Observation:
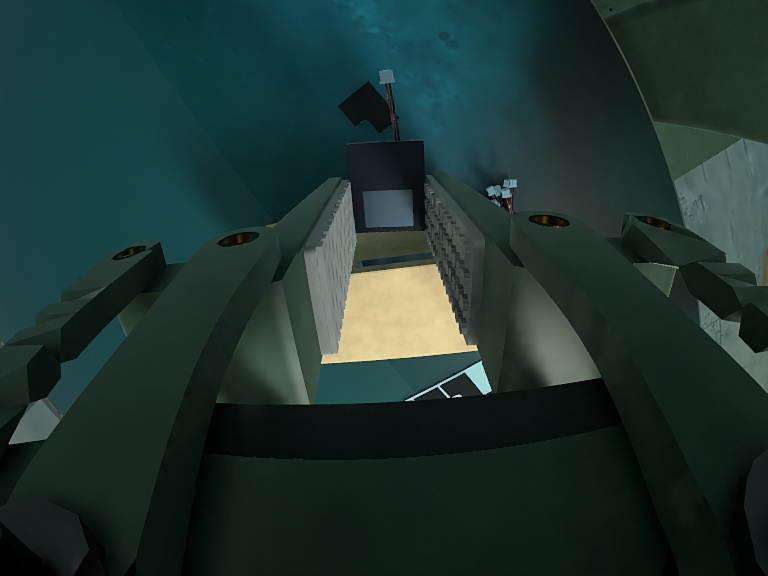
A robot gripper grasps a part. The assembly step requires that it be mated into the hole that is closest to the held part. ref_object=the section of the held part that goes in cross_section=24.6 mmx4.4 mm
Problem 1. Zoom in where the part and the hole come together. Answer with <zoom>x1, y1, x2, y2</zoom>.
<zoom>340, 40, 700, 400</zoom>
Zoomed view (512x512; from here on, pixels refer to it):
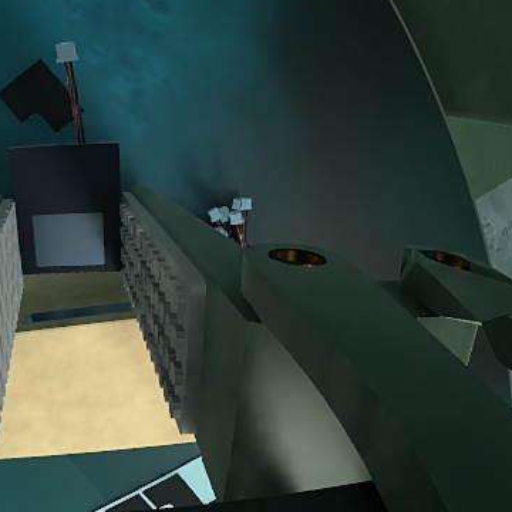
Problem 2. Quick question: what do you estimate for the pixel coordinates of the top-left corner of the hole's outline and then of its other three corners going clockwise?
(31, 314), (129, 302), (130, 310), (27, 323)
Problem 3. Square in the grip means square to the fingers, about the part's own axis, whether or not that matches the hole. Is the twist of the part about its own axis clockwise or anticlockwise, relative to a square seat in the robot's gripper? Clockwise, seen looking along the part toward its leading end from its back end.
Clockwise
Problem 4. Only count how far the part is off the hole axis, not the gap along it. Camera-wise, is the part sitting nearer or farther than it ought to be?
nearer
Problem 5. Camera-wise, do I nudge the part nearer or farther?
farther
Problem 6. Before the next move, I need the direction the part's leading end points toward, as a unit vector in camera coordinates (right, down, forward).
[0.06, 0.87, 0.50]
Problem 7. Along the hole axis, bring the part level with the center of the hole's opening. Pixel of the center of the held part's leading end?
(79, 316)
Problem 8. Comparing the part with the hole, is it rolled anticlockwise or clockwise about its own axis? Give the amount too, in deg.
0 degrees
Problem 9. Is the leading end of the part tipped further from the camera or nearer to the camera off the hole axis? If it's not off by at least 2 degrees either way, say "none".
Further
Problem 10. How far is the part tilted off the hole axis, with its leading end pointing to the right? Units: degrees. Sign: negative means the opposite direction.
-6
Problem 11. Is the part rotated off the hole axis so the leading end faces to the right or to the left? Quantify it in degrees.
Left, 6 degrees
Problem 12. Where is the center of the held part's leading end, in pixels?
(71, 269)
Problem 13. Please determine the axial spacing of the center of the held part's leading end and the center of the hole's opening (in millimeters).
12.5 mm
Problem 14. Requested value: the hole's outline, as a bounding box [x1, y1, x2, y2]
[27, 302, 130, 323]
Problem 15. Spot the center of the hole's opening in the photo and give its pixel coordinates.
(79, 312)
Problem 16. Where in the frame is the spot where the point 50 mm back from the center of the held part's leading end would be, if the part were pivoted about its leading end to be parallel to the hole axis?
(35, 62)
